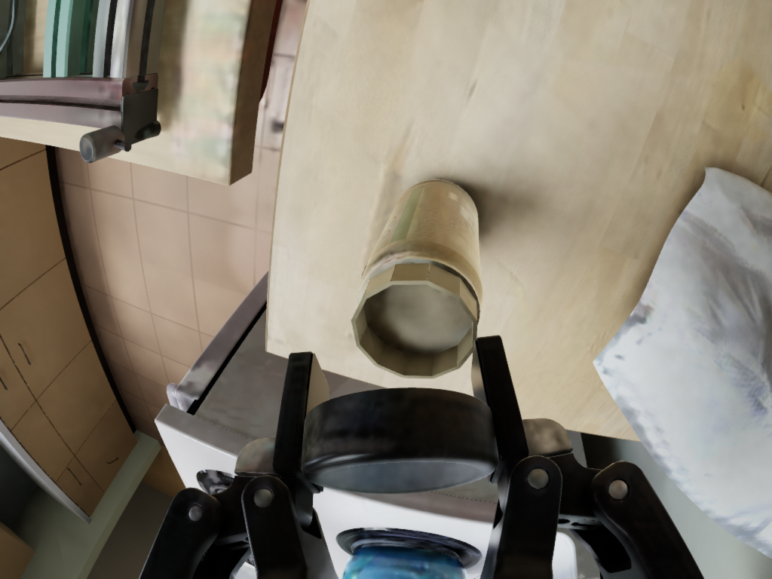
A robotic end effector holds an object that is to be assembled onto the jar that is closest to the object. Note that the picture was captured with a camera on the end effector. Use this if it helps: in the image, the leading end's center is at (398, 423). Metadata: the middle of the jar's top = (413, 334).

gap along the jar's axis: 37.1 mm
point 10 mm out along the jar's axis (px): (410, 354)
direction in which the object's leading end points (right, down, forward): [-0.03, -0.75, 0.66]
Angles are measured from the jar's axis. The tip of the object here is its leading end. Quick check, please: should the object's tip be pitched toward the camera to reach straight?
No
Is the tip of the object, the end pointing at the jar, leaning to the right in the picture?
No
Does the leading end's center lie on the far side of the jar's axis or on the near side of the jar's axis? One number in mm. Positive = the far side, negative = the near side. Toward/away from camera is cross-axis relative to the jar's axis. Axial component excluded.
0.3
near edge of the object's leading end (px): (413, 382)
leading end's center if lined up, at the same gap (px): (397, 423)
